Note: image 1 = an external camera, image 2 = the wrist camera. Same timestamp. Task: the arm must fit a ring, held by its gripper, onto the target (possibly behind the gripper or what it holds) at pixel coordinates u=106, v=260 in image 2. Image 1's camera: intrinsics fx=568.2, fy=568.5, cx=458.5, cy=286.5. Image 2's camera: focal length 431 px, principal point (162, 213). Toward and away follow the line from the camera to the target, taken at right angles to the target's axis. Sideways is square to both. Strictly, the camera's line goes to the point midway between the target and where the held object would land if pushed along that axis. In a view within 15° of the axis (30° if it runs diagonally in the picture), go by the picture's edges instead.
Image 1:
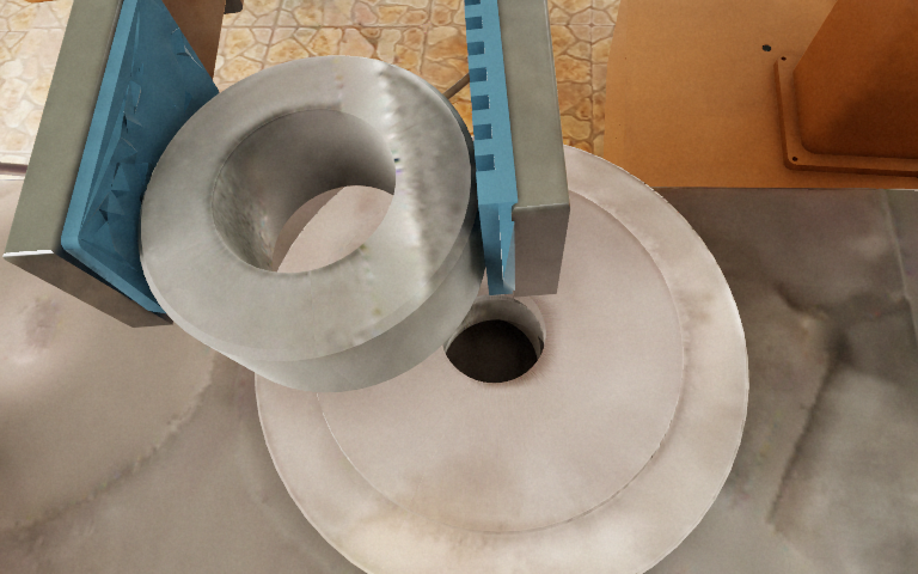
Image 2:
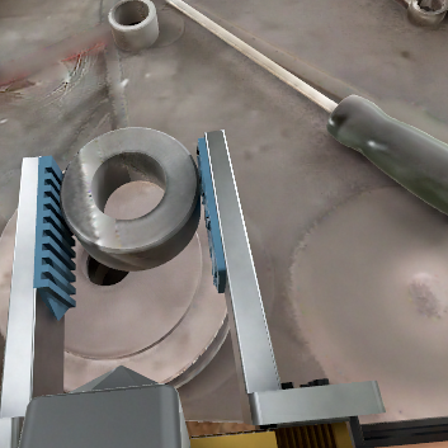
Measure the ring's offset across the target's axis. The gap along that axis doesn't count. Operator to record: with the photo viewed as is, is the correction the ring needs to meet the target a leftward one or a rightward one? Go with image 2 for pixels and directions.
Leftward
